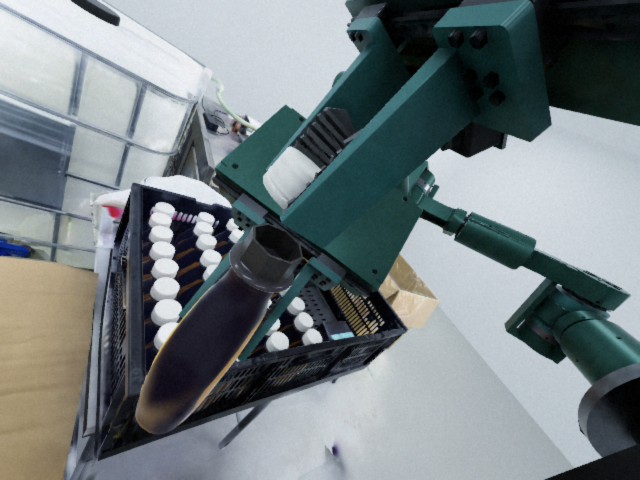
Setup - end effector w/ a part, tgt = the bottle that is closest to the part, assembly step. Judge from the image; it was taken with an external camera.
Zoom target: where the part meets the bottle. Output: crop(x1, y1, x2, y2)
crop(180, 120, 340, 280)
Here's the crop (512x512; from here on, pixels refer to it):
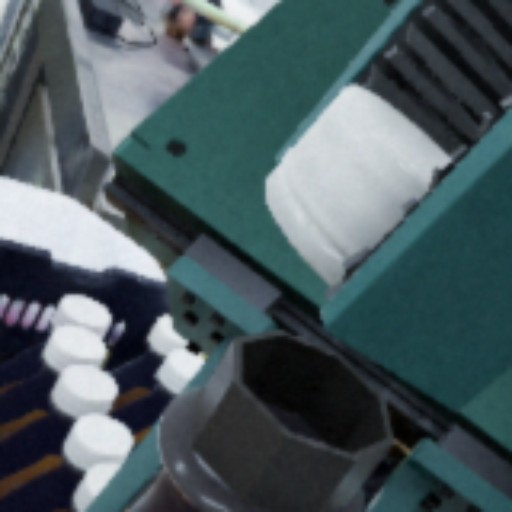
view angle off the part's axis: 74 deg
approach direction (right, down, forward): [-0.56, 0.73, 0.40]
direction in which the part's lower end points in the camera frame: [-0.68, 0.66, 0.31]
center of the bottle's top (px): [316, 390]
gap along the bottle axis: 24.0 mm
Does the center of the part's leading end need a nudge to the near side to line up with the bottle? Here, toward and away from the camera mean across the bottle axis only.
no
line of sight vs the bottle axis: 61 deg
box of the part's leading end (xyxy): [262, 177, 451, 354]
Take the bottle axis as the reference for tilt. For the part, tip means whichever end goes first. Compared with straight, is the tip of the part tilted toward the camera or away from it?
The tip is tilted 4° toward the camera.
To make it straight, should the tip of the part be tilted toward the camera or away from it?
The tip should be tilted 4° away from the camera.
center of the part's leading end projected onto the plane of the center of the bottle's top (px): [287, 379]
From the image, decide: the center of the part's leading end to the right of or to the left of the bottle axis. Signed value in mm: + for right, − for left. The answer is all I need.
-5.0
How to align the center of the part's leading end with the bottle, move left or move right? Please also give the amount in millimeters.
5.0 mm right
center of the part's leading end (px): [363, 264]
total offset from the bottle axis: 5.4 mm
